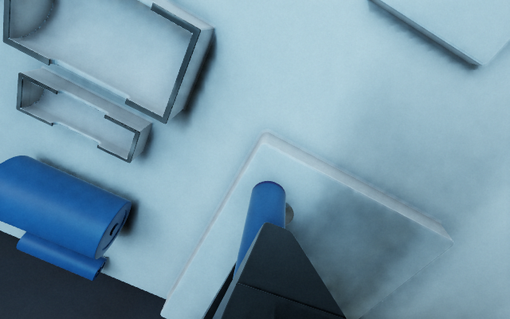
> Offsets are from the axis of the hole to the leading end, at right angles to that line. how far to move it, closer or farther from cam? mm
farther, 11.8 mm

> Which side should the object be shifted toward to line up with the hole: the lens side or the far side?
the far side

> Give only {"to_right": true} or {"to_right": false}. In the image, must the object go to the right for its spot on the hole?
{"to_right": true}

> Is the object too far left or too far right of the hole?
left

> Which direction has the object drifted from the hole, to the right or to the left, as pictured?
It has drifted to the left.
